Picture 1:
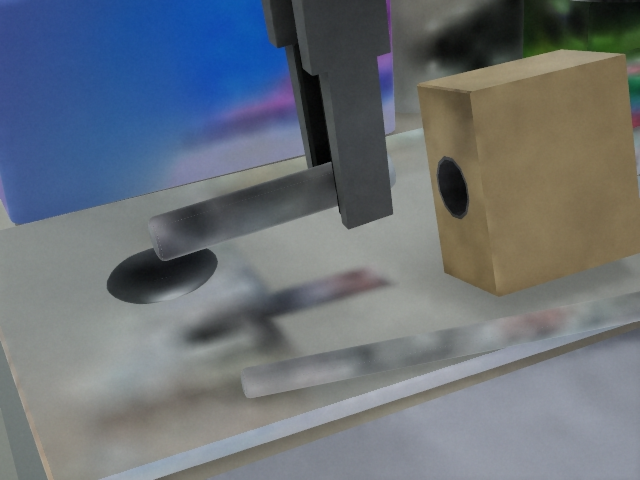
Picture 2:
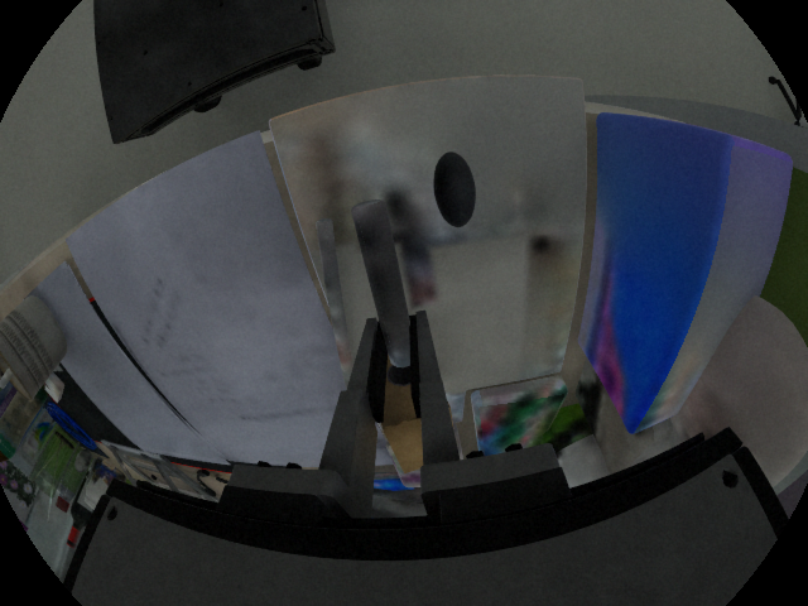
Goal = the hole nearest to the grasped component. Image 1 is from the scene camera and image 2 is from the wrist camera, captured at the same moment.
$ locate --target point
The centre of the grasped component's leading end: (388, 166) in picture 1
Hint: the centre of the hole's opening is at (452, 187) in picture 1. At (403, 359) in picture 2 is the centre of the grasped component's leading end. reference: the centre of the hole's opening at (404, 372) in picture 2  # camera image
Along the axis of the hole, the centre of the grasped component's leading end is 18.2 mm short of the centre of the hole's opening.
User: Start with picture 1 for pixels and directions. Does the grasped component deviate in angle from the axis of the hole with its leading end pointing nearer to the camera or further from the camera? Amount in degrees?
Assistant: nearer, 2.6°
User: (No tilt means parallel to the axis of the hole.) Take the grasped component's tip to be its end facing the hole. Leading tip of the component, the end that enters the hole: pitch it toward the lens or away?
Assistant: Away
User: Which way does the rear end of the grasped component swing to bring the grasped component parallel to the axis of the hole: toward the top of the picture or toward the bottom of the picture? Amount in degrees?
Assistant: up, 2.6°
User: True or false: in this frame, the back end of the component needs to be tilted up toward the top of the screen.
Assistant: True
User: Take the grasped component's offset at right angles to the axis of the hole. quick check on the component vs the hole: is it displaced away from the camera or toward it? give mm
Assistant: toward the camera, 2.0 mm
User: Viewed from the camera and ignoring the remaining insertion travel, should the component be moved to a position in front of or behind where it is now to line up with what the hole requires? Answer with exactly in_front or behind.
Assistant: behind
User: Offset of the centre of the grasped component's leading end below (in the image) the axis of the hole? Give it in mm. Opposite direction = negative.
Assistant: -10.2
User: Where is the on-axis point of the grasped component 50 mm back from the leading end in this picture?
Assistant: (217, 220)
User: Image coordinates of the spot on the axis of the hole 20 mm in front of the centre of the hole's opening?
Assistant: (389, 205)
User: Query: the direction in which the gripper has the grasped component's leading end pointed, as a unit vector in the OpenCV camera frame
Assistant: [0.91, -0.30, 0.28]
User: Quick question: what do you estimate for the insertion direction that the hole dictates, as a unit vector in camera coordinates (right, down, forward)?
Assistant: [0.91, -0.25, 0.33]
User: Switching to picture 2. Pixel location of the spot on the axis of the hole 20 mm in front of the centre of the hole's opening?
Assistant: (396, 342)
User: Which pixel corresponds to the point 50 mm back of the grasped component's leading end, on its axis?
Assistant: (378, 251)
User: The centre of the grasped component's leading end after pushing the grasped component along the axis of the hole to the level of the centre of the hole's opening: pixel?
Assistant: (411, 386)
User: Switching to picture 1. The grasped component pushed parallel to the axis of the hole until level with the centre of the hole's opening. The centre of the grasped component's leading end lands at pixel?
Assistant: (446, 151)
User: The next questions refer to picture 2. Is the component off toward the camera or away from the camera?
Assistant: toward the camera
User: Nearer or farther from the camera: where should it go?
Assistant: farther
